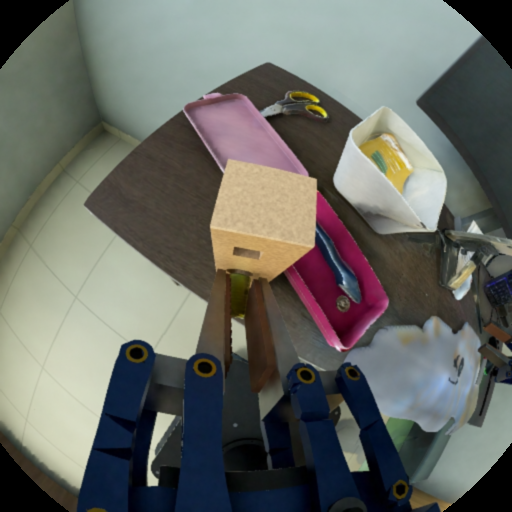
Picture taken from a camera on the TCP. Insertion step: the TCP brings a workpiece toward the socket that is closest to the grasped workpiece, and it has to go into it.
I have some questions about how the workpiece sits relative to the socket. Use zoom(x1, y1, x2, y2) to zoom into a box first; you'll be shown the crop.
zoom(180, 240, 280, 340)
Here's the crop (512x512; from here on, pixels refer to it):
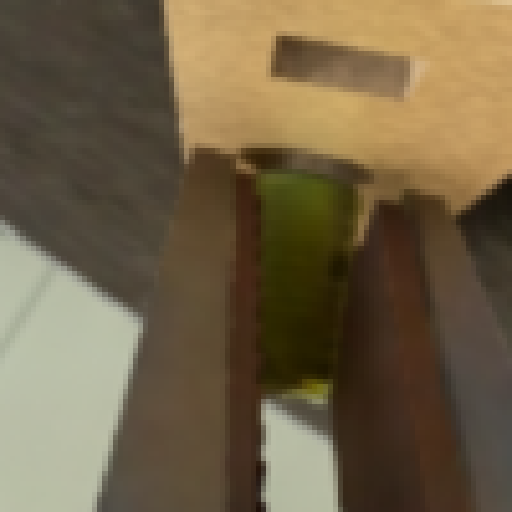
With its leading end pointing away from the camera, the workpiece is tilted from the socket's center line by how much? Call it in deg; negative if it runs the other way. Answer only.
1
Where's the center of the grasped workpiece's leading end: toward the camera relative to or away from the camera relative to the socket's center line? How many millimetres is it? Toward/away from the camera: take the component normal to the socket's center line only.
Hard to tell from this view: probably between 1 mm toward and 10 mm away. I'd look again from closer, or from another side.
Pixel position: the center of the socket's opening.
(307, 167)
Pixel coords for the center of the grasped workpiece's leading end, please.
(305, 182)
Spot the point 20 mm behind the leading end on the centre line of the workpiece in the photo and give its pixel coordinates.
(275, 368)
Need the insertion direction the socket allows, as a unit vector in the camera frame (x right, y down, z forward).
[0.15, -0.95, 0.29]
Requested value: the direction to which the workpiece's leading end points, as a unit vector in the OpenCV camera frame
[0.14, -0.94, 0.30]
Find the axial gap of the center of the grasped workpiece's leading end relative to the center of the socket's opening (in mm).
1 mm
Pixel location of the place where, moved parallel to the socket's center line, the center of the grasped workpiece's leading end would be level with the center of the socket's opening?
(307, 171)
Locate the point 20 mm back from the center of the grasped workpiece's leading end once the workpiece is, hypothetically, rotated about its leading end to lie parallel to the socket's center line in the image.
(275, 368)
